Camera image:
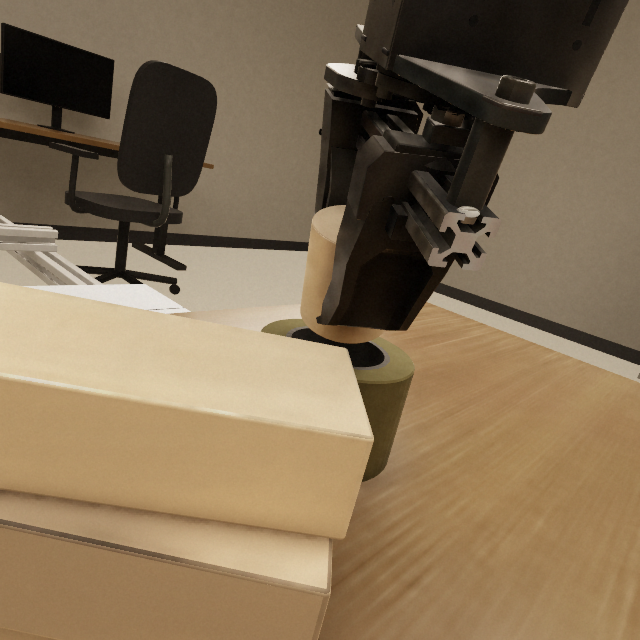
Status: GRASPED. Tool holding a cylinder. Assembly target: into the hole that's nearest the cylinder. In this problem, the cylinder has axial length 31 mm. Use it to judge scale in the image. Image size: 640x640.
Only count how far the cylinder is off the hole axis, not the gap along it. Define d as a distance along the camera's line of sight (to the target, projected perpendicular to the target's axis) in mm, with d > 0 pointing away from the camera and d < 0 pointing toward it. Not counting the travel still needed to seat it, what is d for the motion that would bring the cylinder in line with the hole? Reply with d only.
4.1
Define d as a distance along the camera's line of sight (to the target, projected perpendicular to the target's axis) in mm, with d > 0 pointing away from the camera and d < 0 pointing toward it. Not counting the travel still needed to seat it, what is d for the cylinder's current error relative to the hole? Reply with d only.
-4.1
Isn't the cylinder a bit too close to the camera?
Yes
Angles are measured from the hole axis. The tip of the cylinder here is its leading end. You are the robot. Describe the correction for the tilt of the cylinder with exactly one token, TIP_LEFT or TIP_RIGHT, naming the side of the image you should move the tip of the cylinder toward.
TIP_LEFT
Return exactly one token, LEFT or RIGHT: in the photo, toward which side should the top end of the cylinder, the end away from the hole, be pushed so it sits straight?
RIGHT
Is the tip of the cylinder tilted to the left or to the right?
The tip is tilted to the right.
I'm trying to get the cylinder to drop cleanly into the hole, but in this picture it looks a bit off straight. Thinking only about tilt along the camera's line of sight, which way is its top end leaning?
Toward the camera
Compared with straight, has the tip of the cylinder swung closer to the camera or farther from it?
farther
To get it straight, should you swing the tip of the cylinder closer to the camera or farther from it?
closer
